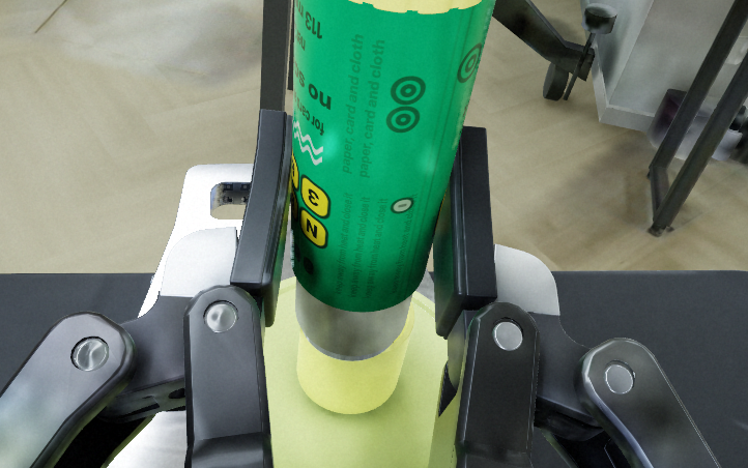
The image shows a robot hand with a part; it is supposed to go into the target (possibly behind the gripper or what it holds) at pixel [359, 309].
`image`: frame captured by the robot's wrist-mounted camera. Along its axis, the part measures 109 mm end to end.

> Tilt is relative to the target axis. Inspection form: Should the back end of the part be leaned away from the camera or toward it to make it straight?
The back end should be leaned 6° away from the camera.

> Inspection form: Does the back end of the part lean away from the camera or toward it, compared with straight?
The back end leans 6° toward the camera.

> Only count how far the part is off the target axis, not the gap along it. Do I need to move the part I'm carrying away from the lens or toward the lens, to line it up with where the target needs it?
I need to move it away from the lens.

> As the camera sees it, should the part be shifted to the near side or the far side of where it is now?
the far side

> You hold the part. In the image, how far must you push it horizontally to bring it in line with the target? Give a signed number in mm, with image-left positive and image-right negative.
-1.9 mm
